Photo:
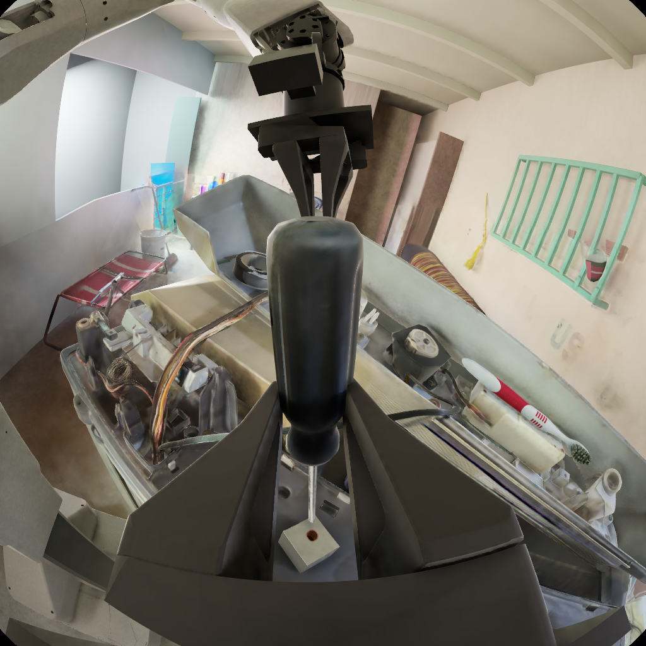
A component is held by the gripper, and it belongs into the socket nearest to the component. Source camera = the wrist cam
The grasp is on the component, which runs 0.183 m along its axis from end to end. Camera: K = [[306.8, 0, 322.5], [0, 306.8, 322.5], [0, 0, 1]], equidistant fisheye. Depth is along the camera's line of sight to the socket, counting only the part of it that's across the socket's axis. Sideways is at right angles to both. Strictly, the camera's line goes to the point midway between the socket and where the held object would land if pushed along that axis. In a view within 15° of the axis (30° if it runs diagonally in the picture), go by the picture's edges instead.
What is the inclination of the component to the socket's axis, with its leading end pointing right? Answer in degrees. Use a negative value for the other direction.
11
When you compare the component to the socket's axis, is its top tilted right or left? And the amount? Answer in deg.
11° left
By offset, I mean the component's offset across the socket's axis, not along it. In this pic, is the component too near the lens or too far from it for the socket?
Too far
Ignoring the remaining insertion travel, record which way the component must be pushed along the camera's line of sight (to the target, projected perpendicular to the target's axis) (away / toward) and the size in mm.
Toward, 7.7 mm
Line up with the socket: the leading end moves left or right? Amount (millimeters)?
4.9 mm right
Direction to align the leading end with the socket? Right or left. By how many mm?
4.9 mm right
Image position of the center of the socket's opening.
(312, 535)
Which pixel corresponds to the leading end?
(311, 522)
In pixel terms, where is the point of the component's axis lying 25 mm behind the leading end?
(311, 507)
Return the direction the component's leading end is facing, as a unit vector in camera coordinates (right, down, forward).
[-0.02, 0.86, 0.50]
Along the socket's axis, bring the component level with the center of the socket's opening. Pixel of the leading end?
(311, 523)
